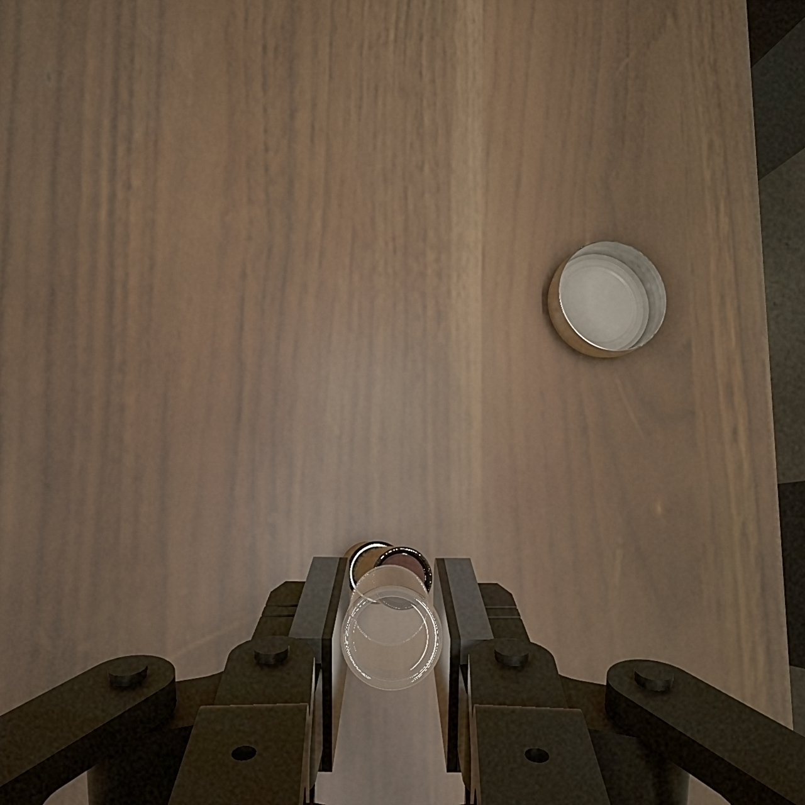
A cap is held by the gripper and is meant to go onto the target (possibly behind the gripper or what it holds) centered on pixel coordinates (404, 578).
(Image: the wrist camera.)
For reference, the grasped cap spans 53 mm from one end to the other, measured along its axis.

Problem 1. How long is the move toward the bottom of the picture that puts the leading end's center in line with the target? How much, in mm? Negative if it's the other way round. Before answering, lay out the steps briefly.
Leading end at (389,604), target at (404,578)
Gap along the axis ≈ 2.4 mm
Pushed straight on, it lands at (388,603)
Its miss has a component of 24.6 px toward the bottom of the picture
Scale that way ≈ 4.35 px/mm
Offset = 24.6 / 4.35 = 5.7 mm
Final answer: -5.7
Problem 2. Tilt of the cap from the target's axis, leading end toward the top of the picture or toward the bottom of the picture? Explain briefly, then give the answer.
Leading end at (389,604)
50 mm back along its center line: (391,635)
If it were straight, that would be at (438,625)
The difference has a component of 9.5 px toward the bottom of the picture
At about 6.06 px/mm, that's 9.5 / 6.06 = 1.6 mm
Its rear end leans asin(1.6 / 50) = 2° that way, so its leading end points toward the top of the picture
Final answer: Up
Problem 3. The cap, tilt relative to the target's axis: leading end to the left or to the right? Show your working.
Leading end at (389,604)
50 mm back along its center line: (391,635)
If it were straight, that would be at (438,625)
The difference has a component of 46.3 px to the left
At about 5.74 px/mm, that's 46.3 / 5.74 = 8.1 mm
Its rear end leans asin(8.1 / 50) = 9° that way, so its leading end points to the right
Final answer: Right
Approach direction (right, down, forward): [-0.18, 0.17, 0.97]
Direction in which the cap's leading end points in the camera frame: [-0.02, 0.14, 0.99]
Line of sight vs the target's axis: 11°
